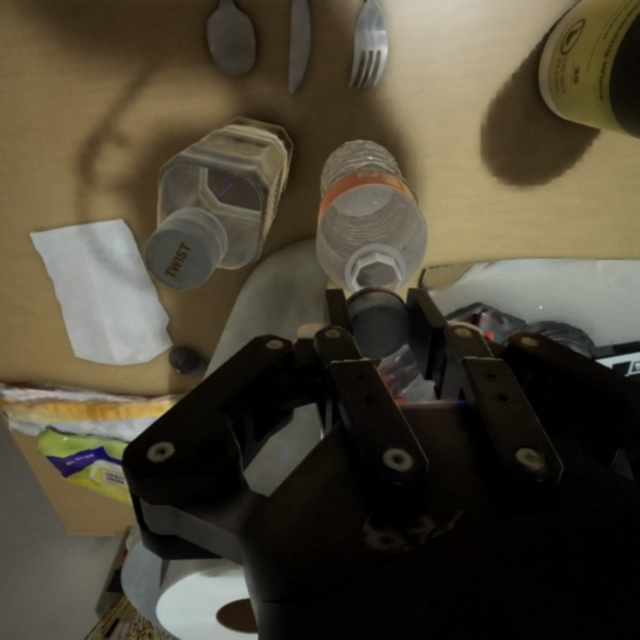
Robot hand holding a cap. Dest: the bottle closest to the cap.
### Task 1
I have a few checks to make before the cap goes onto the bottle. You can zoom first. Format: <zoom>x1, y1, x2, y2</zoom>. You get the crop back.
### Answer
<zoom>270, 210, 440, 380</zoom>
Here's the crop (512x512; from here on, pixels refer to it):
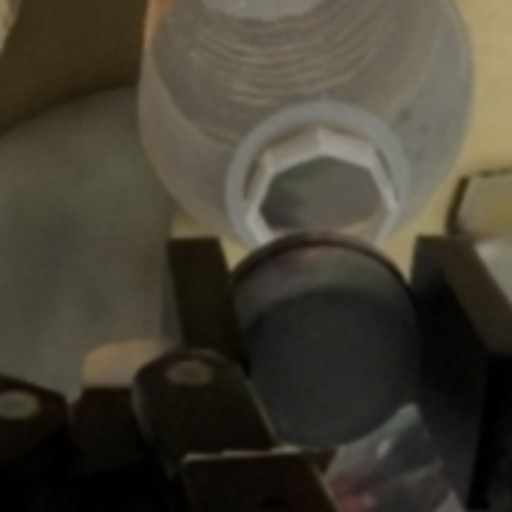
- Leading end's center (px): [310, 330]
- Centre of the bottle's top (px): [322, 215]
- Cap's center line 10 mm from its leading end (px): [323, 365]
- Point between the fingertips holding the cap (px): [308, 300]
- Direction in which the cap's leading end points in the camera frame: [-0.05, -0.46, 0.88]
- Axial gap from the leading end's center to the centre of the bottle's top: 3.49 cm
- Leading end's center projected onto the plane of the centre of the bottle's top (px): [294, 215]
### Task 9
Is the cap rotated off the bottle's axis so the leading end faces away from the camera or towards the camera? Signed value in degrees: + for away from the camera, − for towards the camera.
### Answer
3.9
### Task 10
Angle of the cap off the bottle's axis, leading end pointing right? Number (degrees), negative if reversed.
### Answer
-5.6
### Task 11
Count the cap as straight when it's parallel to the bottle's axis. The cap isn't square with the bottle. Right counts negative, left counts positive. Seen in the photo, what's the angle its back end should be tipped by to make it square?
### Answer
5.6°
